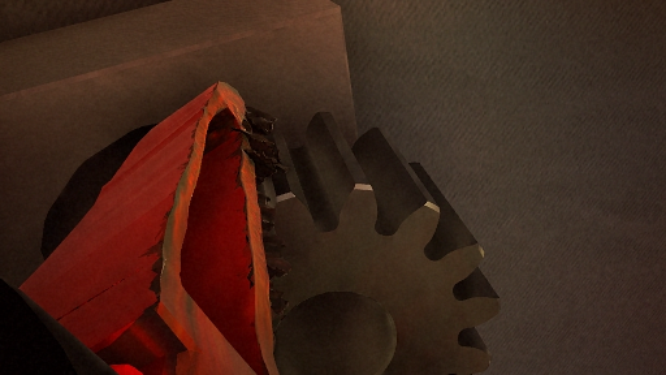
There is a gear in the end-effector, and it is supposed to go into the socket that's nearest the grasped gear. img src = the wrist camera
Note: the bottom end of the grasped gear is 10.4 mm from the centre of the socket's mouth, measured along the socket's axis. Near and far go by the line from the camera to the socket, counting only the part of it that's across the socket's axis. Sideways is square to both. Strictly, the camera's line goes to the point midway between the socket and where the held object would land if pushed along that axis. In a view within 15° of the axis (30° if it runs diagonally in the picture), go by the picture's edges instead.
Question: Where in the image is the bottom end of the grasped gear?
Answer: (302, 245)
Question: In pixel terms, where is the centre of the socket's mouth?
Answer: (188, 250)
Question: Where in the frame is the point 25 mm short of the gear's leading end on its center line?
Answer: (333, 344)
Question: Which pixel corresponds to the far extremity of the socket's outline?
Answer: (249, 340)
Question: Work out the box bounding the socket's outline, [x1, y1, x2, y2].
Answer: [39, 116, 318, 365]
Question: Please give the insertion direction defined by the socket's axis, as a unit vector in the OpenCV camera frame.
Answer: [-0.39, -0.41, 0.83]
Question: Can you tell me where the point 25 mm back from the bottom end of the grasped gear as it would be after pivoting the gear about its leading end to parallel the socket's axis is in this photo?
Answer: (374, 341)
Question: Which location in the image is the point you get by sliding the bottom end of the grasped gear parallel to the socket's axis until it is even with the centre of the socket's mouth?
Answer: (279, 214)
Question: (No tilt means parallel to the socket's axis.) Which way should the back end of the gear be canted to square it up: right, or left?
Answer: It should be canted right.
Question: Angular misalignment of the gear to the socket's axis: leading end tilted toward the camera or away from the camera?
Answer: away
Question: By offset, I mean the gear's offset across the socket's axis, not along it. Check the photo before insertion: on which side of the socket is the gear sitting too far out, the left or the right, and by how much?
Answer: The right, 15.1 mm
